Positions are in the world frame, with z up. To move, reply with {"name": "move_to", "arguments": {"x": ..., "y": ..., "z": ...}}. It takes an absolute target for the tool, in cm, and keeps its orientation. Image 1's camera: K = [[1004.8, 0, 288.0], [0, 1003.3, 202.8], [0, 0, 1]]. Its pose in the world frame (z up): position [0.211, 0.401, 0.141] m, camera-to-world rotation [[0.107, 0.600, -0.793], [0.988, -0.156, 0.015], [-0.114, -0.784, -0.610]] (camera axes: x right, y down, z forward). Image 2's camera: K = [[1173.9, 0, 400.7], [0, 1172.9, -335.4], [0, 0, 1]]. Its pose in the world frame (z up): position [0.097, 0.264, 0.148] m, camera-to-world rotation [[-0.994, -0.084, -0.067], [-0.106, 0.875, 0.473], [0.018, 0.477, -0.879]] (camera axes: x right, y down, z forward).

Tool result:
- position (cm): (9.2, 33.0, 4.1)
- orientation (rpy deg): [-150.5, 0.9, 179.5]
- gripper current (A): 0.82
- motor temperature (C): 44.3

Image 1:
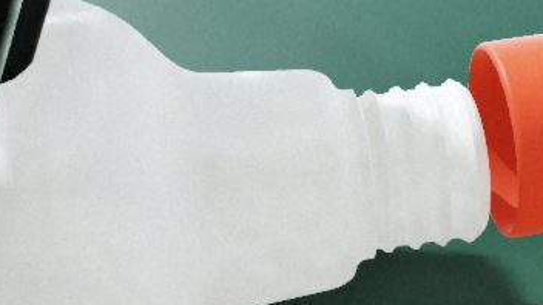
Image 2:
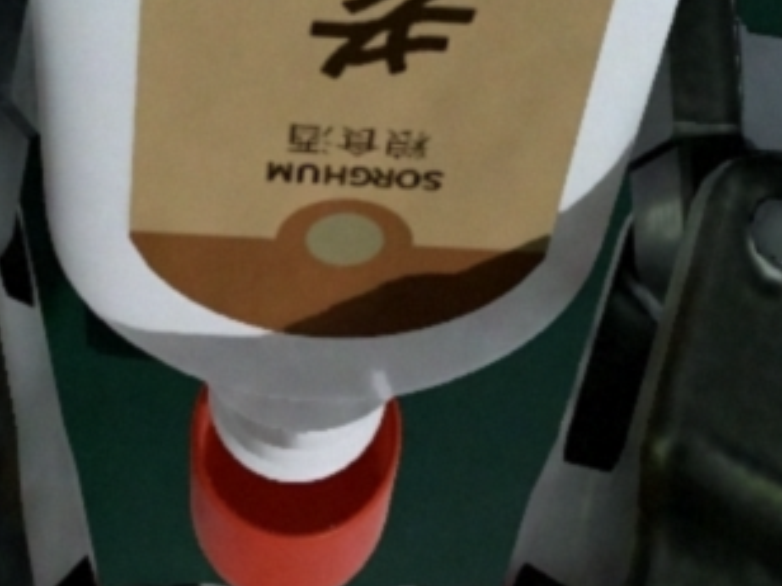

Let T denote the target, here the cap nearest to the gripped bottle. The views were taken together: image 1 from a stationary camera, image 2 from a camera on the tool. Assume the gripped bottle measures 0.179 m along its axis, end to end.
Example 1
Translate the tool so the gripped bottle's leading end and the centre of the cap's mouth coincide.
{"name": "move_to", "arguments": {"x": 9.2, "y": 33.3, "z": 4.3}}
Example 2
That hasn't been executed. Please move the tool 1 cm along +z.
{"name": "move_to", "arguments": {"x": 9.2, "y": 33.0, "z": 5.1}}
